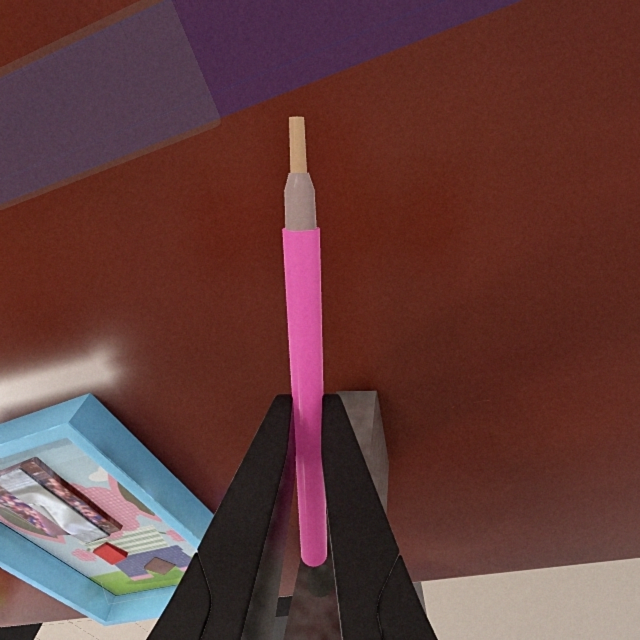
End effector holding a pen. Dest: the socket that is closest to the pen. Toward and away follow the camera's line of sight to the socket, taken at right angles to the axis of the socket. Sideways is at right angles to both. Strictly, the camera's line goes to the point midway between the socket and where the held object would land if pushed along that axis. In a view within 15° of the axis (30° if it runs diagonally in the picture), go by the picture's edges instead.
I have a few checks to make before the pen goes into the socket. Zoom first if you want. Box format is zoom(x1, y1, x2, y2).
zoom(210, 460, 370, 620)
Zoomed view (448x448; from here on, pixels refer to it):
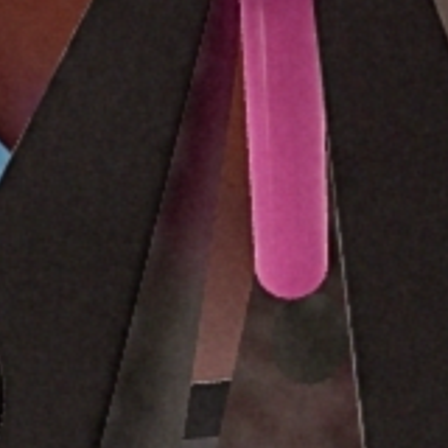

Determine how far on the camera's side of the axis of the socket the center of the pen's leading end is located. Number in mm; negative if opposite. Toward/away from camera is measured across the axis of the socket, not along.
-2

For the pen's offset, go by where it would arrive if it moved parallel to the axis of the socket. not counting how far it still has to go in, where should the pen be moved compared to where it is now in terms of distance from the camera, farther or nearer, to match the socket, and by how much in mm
nearer, 2 mm

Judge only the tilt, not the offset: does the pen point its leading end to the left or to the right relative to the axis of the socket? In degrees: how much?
13.9 deg left

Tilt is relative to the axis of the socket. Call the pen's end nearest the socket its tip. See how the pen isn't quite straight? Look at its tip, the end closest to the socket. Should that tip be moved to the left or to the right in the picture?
Right

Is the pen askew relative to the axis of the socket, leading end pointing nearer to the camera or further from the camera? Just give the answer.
nearer
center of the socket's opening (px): (310, 337)
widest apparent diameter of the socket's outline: 93 px
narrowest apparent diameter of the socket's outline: 79 px
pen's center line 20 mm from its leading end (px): (285, 111)
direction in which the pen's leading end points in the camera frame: [0.02, 0.93, 0.37]
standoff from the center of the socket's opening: 10 mm
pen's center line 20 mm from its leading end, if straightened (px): (244, 152)
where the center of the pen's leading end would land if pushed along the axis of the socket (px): (310, 308)
